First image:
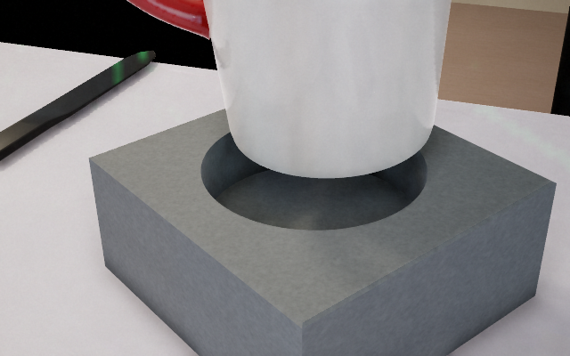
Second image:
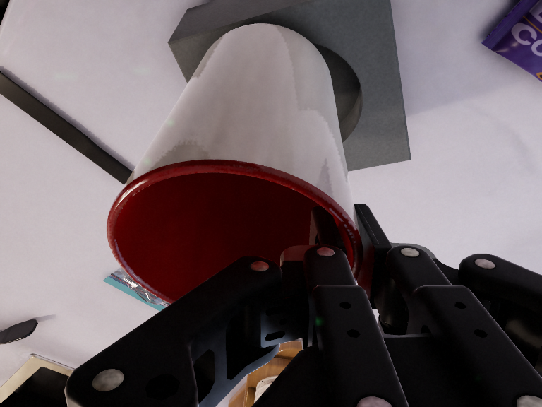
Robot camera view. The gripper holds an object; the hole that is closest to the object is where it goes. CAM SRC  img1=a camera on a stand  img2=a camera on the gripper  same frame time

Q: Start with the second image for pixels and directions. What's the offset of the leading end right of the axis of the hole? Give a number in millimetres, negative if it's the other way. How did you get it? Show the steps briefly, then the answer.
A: Leading end at (265, 86), hole at (294, 105)
Gap along the axis ≈ 3.6 mm
Pushed straight in, it lands at (266, 82)
Its miss has a component of 31.7 px left
Scale that way ≈ 1.92 px/mm
Offset = 31.7 / 1.92 = 16.5 mm
So: -16.5
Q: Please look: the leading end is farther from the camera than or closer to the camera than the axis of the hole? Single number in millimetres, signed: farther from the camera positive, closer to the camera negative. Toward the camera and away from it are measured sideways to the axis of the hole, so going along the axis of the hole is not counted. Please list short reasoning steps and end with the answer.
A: The second image: leading end at (265, 86), hole at (294, 105)
The first image: leading end at (331, 126), hole at (313, 165)
Let g be the gap along the axis, d the offset away from the second image's camera, and s the offset to the right in the second image
s ≈ -16.5 mm
In the second image it looks -8.6 mm out along the axis: 0.52 g + 0.85 d + 0.06 s = -8.6
In the first image it looks 12.9 mm out along the axis: 0.86 g - 0.16 d - 0.49 s = 12.9
Solving: g = 3.5 mm, d = -11.1 mm
So: -11.1
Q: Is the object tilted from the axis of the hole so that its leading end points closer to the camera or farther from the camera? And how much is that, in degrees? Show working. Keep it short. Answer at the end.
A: If it were straight, the object would be seen about 30° from end-on
It's seen about 32° from end-on
Its back end leans 32 - 30 = 2° farther from the camera, so its leading end points closer to the camera
So: closer, 2°
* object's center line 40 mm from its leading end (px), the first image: (327, 11)
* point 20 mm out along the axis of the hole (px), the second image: (293, 127)
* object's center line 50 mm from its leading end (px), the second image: (253, 149)
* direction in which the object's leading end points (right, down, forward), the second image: [0.09, -0.73, 0.68]
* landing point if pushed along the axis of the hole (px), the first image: (331, 135)
